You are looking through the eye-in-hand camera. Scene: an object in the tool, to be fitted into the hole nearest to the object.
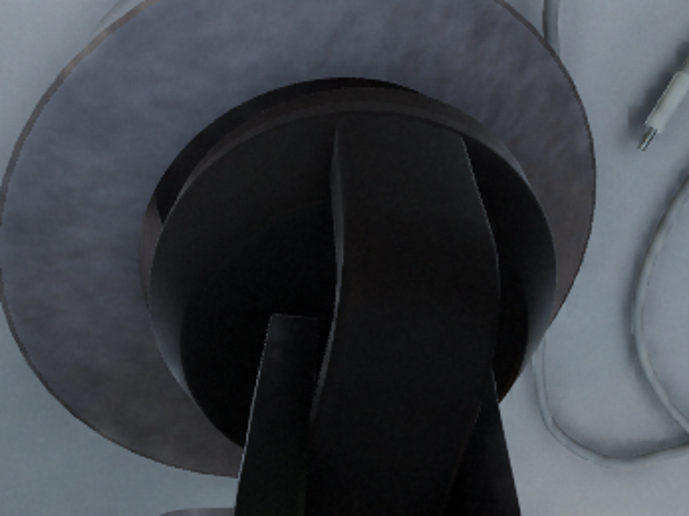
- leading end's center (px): (357, 257)
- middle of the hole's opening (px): (330, 245)
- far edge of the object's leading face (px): (395, 399)
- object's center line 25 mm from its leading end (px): (360, 348)
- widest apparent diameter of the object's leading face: 374 px
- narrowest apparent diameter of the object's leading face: 314 px
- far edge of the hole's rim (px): (369, 379)
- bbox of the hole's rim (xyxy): [137, 77, 497, 392]
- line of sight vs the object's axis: 36 deg
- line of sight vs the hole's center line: 35 deg
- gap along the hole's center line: 0.007 m
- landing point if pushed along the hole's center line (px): (351, 237)
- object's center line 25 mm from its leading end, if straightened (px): (384, 345)
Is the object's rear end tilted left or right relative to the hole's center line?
left
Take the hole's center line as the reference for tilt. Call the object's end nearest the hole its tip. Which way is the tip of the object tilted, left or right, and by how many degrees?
Right, 9 degrees
